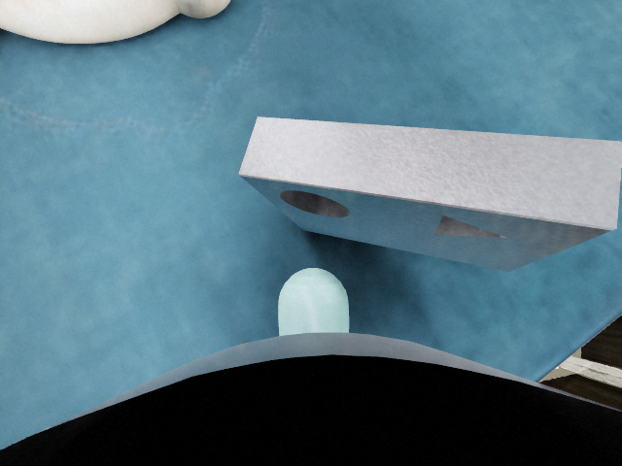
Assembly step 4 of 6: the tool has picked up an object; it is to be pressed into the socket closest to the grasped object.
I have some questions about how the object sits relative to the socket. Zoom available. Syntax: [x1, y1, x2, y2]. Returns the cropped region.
[230, 160, 430, 360]
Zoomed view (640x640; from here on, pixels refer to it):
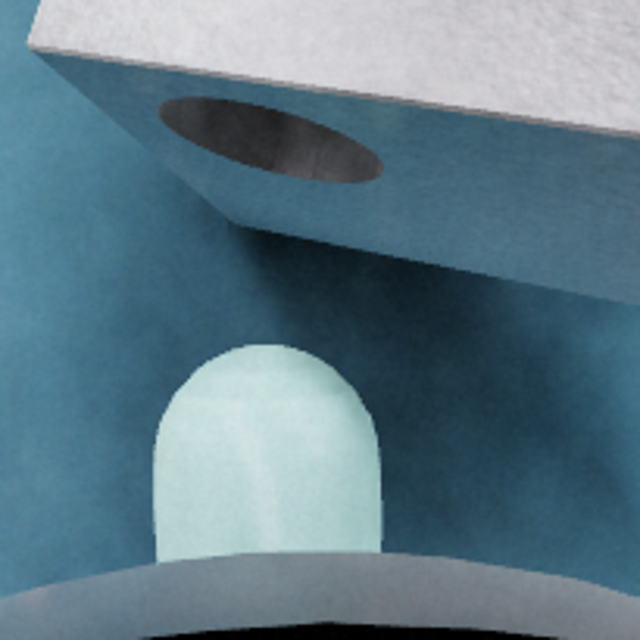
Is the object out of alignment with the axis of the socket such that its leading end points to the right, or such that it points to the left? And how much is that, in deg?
left, 16.4°
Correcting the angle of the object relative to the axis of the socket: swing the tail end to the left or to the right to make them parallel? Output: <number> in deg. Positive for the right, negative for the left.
-16.4
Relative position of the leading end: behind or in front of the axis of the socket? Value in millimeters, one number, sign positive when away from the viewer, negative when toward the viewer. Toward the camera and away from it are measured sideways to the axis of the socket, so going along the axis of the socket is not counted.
2
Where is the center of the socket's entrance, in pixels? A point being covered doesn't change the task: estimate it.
(270,143)
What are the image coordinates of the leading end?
(263,344)
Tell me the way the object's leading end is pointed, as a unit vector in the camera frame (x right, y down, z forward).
[-0.02, -1.00, 0.08]
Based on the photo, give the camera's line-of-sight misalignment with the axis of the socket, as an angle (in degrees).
74.2°
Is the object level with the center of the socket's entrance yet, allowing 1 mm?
no
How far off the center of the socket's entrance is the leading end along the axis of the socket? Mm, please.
29 mm
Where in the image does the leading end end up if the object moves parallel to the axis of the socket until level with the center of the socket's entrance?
(313,159)
